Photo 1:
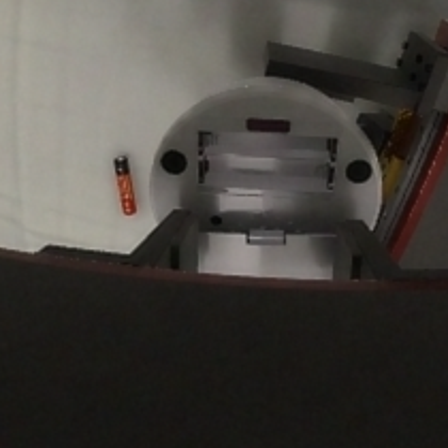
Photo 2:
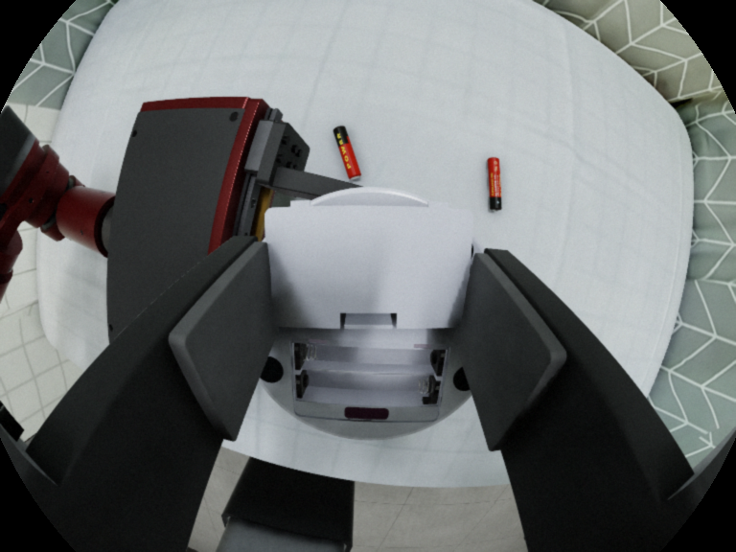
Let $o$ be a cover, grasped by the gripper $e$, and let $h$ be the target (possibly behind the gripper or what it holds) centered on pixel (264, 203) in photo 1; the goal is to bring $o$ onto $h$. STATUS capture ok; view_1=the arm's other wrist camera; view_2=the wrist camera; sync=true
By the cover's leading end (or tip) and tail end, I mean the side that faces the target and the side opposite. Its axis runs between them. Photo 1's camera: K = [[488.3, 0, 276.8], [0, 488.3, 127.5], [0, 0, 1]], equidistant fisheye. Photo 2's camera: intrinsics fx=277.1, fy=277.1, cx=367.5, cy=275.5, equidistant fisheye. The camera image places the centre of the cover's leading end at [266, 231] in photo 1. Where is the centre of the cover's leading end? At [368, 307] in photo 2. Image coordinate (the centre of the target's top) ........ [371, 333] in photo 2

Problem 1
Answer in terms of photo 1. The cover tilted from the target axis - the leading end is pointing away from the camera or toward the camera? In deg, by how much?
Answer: 6° away

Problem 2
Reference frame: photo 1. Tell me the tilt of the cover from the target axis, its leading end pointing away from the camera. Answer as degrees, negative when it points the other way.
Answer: 6

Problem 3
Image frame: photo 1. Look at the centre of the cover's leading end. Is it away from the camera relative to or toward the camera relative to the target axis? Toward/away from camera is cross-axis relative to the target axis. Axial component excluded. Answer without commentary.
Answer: away

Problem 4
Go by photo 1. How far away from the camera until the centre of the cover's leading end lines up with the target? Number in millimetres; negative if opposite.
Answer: -9.2

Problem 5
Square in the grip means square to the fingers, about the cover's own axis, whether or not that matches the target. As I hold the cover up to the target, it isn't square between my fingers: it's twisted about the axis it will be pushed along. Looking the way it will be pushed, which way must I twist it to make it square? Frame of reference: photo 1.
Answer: Clockwise
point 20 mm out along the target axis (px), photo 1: [261, 236]
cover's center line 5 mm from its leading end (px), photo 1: [266, 239]
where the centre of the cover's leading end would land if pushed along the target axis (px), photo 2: [368, 303]
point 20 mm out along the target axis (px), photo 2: [373, 363]
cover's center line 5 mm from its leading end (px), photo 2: [368, 314]
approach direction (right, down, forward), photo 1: [0.02, -0.41, 0.91]
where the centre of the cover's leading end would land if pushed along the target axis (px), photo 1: [267, 224]
